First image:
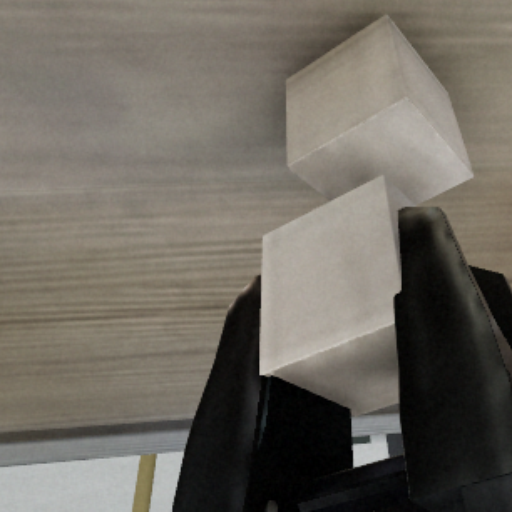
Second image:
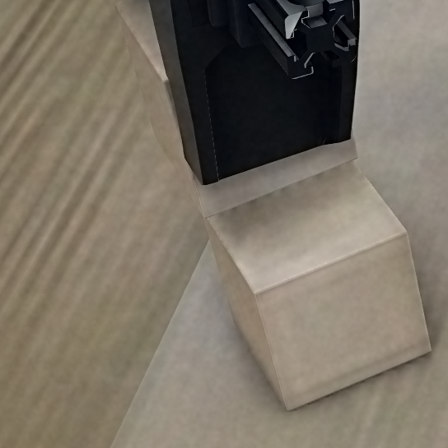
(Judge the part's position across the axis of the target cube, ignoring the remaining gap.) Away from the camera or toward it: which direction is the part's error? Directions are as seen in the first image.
Away from the camera.
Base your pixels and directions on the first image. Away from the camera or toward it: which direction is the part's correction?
Toward the camera.
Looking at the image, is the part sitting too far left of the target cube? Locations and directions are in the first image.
Yes
